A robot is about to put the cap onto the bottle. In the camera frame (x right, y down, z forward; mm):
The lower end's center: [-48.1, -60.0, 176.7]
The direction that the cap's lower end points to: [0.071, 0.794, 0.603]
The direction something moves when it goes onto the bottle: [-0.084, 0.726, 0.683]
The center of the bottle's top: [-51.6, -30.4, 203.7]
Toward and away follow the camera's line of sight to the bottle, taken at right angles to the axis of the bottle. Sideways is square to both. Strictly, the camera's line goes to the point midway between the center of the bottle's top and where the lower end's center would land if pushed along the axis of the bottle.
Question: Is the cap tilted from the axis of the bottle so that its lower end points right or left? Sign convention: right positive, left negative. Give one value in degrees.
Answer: +7
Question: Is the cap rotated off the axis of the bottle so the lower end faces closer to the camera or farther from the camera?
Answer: closer
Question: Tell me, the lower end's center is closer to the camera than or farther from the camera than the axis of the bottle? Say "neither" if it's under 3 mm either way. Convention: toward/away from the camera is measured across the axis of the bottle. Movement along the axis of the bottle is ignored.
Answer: neither
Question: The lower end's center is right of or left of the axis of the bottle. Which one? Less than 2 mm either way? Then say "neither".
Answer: neither
